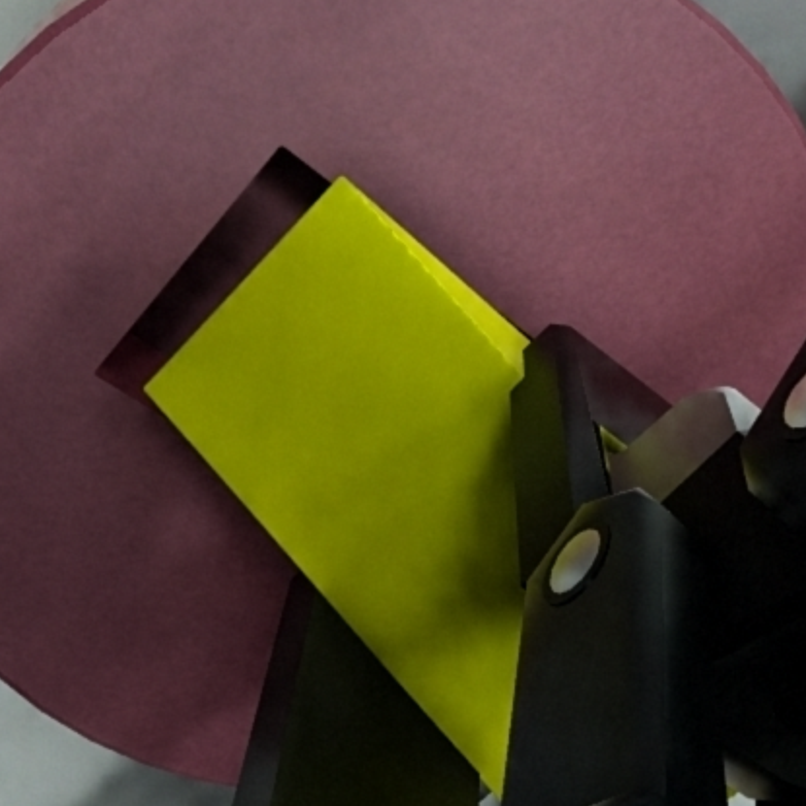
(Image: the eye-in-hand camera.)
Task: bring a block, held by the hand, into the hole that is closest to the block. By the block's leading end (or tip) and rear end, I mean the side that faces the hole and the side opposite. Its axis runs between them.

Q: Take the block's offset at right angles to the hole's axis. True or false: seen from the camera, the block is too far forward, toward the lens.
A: False

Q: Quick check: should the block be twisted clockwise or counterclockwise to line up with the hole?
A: counterclockwise

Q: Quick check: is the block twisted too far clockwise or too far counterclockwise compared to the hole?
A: clockwise

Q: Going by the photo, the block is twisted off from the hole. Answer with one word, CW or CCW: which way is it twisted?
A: CW

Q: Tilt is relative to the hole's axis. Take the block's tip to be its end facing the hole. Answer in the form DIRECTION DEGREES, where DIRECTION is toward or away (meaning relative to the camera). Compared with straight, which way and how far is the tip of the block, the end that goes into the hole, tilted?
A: away 5

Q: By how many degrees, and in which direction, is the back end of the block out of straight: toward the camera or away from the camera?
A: 5°, toward the camera

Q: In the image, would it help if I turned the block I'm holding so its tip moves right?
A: No

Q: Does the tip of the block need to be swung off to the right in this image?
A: No.

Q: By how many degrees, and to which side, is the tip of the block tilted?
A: 12° to the right

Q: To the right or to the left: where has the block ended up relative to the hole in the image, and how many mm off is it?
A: To the right, 3 mm

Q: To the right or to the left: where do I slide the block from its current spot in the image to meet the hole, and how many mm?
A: To the left, 3 mm
